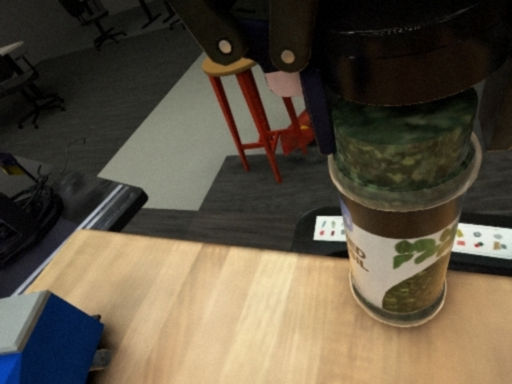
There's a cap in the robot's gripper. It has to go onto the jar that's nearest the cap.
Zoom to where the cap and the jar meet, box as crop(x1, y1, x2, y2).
crop(212, 0, 512, 300)
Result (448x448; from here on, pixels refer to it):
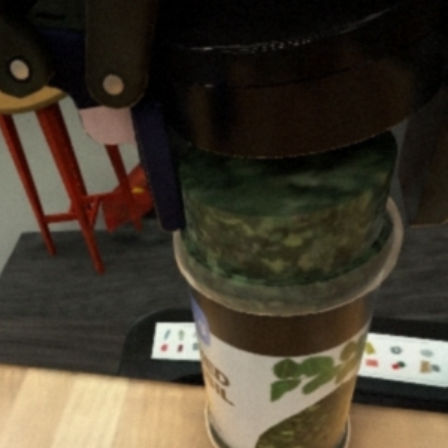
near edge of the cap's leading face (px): (290, 157)
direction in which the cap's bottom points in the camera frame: [0.33, 0.65, 0.69]
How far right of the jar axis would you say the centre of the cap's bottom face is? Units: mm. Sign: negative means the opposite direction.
+2
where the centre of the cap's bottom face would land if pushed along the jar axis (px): (289, 132)
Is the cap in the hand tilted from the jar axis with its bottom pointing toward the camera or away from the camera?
away
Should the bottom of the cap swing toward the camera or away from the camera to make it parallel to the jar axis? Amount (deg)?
toward, 2 deg
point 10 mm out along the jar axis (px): (279, 109)
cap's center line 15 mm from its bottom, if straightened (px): (294, 5)
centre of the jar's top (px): (278, 154)
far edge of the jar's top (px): (280, 105)
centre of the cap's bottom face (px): (291, 84)
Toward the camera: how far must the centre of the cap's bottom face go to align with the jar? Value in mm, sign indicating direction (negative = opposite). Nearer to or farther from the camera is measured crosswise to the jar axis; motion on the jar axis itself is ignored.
+8
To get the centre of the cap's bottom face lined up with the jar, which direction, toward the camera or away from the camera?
toward
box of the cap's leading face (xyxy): [169, 25, 444, 158]
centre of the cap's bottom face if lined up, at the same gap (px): (279, 106)
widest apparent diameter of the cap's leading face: 282 px
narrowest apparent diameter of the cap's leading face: 124 px
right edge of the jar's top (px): (397, 143)
